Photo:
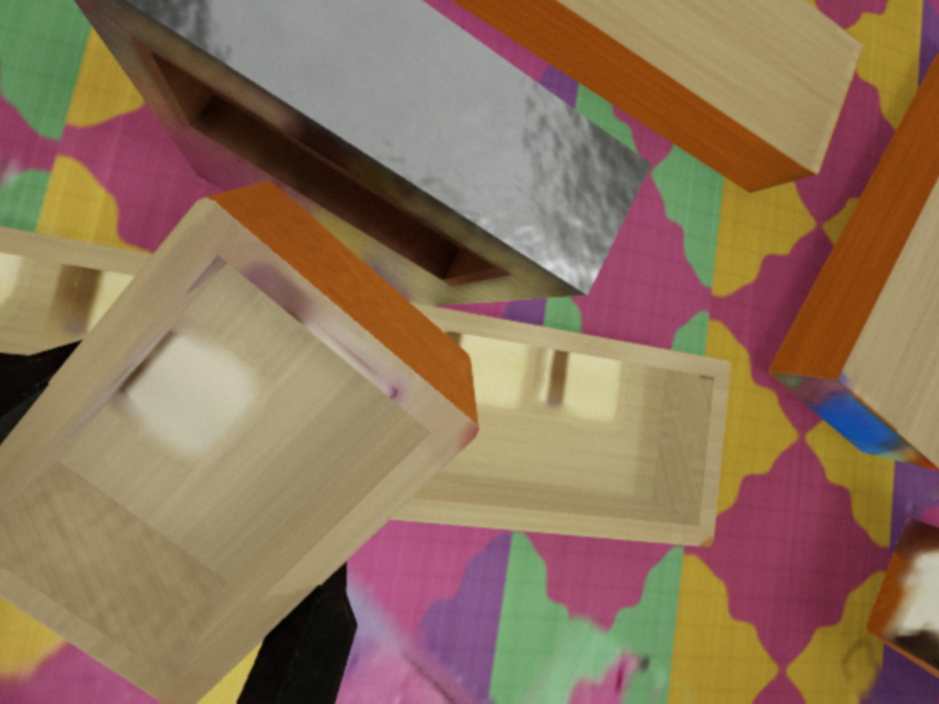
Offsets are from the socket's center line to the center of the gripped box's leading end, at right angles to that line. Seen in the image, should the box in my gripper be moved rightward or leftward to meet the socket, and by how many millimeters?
Leftward, 19.9 mm
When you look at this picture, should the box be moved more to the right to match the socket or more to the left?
left
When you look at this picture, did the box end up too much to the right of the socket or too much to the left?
right
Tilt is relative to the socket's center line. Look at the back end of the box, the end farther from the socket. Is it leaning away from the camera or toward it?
Away
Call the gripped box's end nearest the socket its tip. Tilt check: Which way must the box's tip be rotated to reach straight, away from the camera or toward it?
The tip must be rotated 24° away from the camera.
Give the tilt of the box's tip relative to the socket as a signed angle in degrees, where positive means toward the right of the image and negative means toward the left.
+10°
